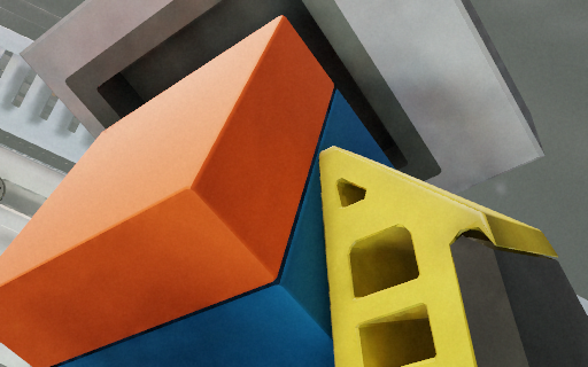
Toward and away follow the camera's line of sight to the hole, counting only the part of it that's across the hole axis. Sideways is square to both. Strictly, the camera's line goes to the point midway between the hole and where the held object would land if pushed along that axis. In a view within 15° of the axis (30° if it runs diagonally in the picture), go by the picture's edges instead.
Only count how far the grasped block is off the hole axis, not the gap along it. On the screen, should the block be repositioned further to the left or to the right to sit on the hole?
It should be repositioned further to the left.

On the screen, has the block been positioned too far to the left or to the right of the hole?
It has been positioned too far to the right.

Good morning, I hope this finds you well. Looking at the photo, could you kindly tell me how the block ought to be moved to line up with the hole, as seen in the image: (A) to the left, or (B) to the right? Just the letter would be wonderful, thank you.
A

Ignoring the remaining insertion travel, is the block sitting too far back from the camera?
Yes.

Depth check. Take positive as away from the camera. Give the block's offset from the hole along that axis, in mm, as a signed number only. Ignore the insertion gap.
+2

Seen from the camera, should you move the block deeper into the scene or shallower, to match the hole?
Shallower

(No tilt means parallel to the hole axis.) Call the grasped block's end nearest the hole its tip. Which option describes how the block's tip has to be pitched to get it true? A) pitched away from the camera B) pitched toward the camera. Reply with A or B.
A

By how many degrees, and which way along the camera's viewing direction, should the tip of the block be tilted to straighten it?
5° away from the camera
